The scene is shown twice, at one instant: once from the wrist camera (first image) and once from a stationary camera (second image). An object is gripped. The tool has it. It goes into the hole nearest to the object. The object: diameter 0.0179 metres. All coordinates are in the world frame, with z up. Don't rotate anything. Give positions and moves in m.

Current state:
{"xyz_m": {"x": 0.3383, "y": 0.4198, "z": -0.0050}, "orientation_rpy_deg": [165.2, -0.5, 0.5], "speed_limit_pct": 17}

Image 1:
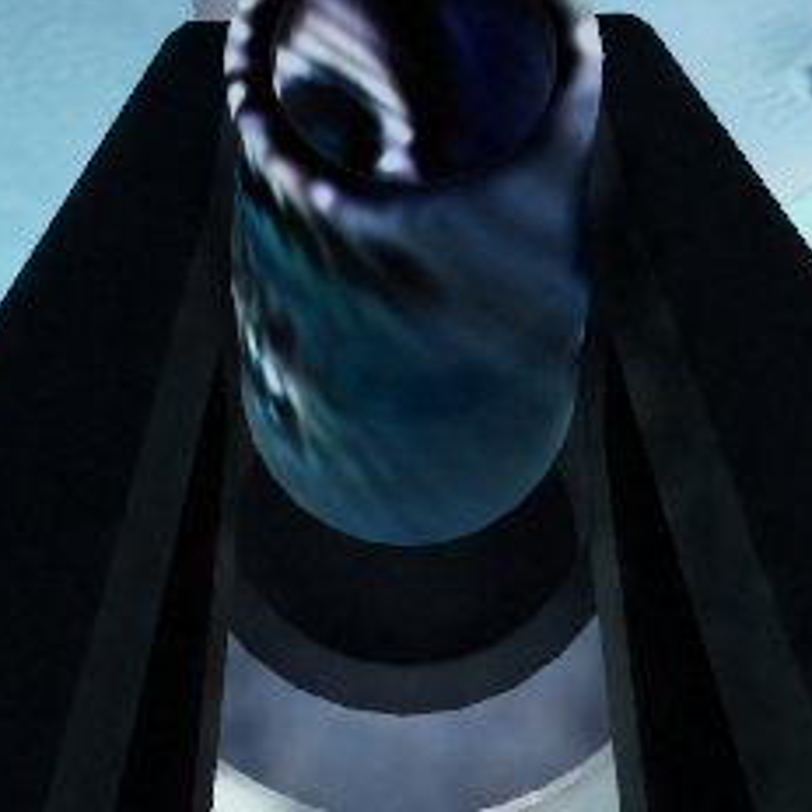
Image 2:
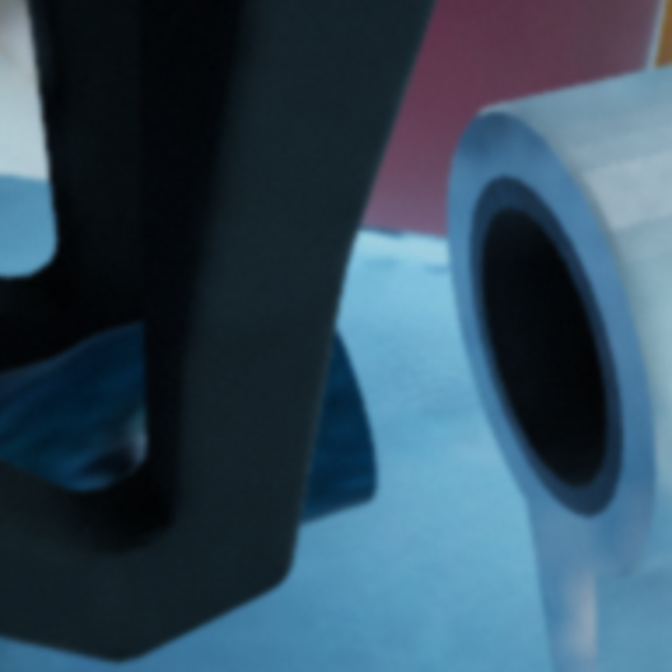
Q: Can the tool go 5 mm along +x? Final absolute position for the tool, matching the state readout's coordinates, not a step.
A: {"x": 0.3433, "y": 0.4198, "z": -0.0050}
